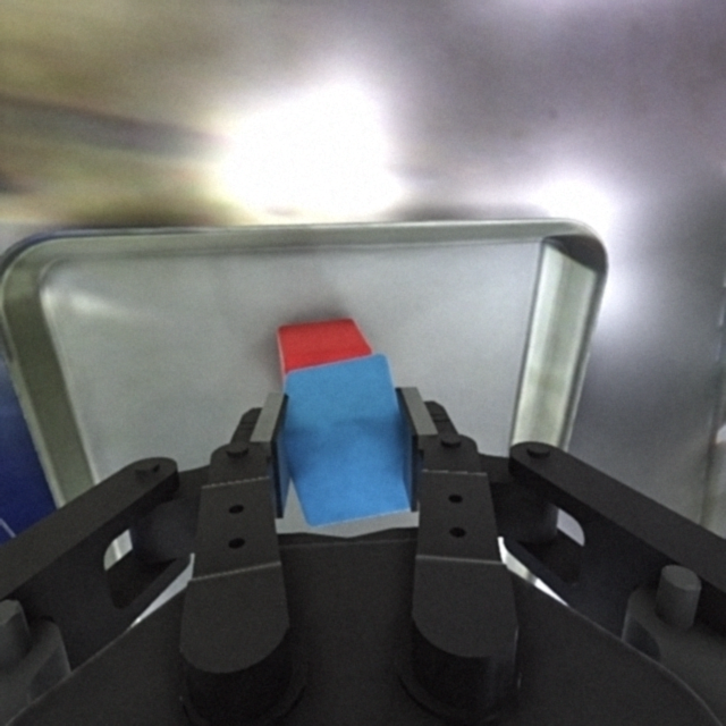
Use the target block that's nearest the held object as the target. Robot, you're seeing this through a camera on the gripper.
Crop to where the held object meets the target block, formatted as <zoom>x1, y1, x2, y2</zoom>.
<zoom>280, 230, 560, 510</zoom>
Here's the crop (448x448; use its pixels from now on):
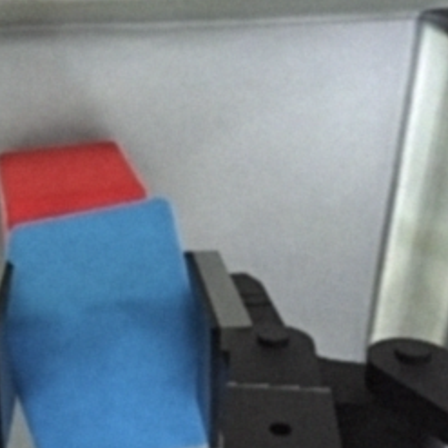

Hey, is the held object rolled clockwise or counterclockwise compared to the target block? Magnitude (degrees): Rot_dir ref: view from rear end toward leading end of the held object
counterclockwise, 10°

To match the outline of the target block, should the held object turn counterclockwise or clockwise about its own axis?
clockwise

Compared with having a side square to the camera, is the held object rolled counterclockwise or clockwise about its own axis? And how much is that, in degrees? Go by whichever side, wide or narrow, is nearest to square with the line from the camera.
counterclockwise, 10°
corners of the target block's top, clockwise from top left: (8, 207), (147, 190), (149, 318), (22, 338)

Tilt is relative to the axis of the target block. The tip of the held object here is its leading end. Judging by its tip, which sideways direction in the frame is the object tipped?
Right

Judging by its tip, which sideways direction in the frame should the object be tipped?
Left

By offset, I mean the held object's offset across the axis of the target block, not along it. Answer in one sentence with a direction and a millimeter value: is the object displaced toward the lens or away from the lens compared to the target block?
It is displaced 13 mm toward the lens.
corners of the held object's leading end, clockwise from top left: (8, 223), (168, 192), (195, 336), (51, 363)
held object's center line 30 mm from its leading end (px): (110, 371)
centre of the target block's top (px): (83, 266)
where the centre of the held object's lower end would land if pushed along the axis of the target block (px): (80, 219)

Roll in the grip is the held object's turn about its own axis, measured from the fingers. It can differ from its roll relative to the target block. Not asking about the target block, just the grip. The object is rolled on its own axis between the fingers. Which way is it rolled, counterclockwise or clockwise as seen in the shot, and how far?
Counterclockwise, 10°

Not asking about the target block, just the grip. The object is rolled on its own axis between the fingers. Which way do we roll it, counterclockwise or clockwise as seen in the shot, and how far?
Clockwise, 10°
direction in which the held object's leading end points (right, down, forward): [-0.05, -0.47, 0.88]
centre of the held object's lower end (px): (106, 282)
